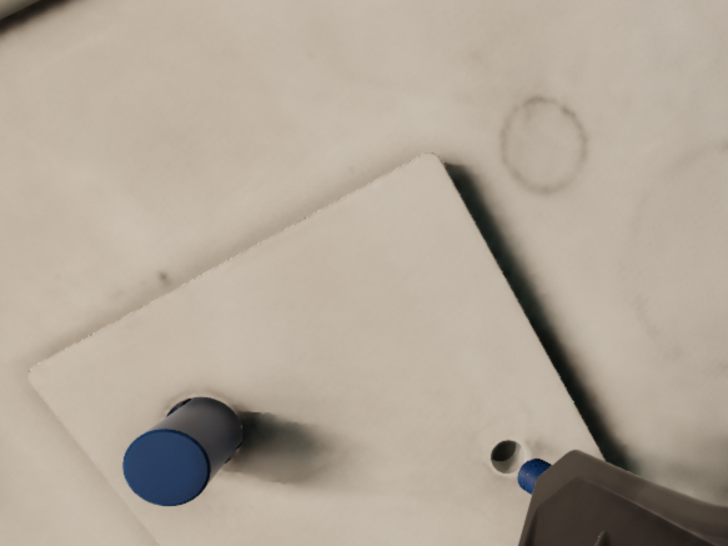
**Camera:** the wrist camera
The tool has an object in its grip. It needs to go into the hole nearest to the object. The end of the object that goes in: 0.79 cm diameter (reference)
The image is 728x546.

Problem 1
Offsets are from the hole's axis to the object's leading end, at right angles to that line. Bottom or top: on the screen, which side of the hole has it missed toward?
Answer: top

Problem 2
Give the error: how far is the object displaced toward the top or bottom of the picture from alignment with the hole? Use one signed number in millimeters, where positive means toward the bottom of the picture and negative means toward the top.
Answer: -3.6 mm

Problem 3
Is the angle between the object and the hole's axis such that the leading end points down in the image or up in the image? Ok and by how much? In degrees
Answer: Hard to tell from this view: probably between 24 deg up and 11 deg down. I'd look again from closer, or from another side.

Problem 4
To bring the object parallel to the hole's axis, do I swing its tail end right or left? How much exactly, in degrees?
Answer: Can't tell exactly from this view: probably between 21 deg left and 13 deg right. A closer look or another angle would help.

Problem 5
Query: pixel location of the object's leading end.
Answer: (533, 475)

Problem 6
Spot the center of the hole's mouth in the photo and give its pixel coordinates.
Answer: (508, 457)

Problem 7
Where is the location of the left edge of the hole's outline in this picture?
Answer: (491, 458)

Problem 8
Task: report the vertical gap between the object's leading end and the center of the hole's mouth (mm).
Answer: 33.4 mm

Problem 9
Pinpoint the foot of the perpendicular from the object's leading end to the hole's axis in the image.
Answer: (532, 490)

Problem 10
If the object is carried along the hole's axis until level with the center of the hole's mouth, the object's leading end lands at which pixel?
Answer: (509, 443)

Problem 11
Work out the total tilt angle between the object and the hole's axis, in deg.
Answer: 12 deg
